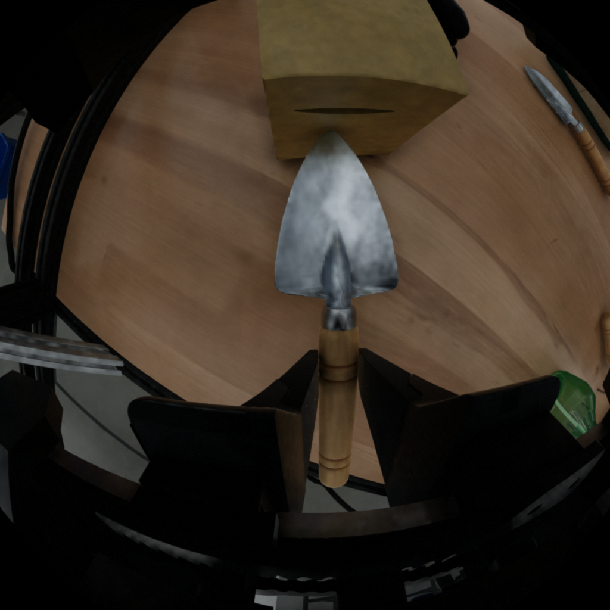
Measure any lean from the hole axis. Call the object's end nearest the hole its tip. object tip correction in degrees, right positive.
-4

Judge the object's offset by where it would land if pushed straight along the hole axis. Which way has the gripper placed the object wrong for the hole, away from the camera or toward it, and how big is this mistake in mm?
Away from the camera, 14.7 mm.

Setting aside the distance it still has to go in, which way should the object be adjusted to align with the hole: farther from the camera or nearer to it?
Nearer

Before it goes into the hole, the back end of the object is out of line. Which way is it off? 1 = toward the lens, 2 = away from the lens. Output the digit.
1

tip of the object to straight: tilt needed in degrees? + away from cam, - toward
-7°

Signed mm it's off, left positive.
7.2 mm
